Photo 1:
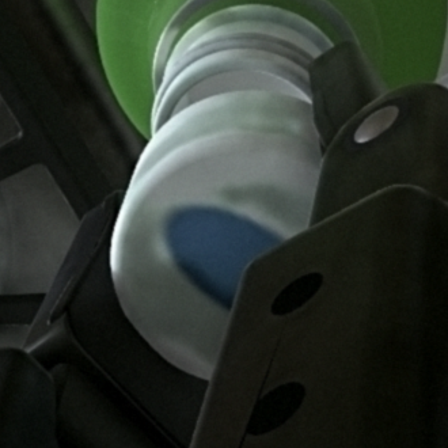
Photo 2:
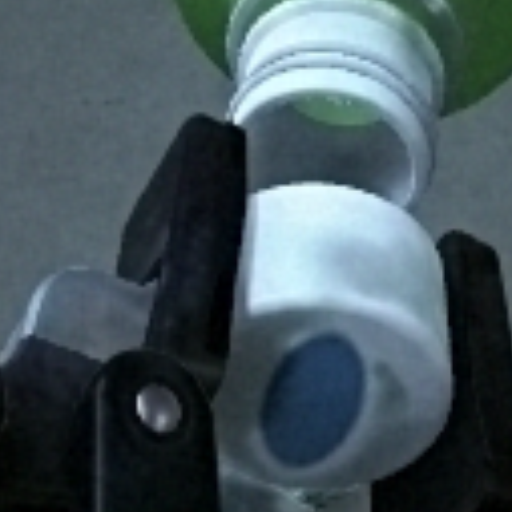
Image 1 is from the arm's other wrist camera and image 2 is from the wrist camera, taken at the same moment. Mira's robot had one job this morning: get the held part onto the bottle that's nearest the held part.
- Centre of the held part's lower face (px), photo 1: [254, 210]
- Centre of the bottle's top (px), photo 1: [245, 148]
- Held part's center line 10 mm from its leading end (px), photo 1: [251, 244]
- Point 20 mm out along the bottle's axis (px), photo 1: [232, 217]
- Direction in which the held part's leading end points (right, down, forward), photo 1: [-0.01, -0.39, 0.92]
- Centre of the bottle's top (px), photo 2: [325, 170]
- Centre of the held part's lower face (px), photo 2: [313, 282]
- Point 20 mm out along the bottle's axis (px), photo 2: [307, 288]
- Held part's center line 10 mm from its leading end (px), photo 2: [313, 350]
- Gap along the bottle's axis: 17 mm
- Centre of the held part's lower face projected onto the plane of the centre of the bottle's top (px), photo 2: [328, 185]
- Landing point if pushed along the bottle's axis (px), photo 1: [262, 153]

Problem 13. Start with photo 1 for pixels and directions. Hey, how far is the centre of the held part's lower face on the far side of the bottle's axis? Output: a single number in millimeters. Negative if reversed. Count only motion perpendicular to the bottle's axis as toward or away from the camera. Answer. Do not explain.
0

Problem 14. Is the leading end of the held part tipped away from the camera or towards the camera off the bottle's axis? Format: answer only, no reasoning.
Away

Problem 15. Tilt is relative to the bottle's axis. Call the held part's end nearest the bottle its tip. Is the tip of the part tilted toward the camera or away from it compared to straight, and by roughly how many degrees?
Away from the camera, 6°

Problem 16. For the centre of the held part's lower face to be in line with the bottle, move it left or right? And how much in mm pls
2 mm left

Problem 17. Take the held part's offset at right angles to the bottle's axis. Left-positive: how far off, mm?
-2 mm

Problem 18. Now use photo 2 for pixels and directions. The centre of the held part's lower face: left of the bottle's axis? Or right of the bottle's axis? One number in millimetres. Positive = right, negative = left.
1

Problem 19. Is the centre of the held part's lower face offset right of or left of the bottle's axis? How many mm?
1 mm right

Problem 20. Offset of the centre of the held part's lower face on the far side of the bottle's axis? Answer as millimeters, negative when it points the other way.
2

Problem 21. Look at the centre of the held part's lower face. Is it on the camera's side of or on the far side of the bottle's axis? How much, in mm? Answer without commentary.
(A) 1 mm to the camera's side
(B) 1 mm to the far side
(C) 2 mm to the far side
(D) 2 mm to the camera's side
C

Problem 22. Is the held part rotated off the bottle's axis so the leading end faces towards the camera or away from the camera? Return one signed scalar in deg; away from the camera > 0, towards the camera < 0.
1
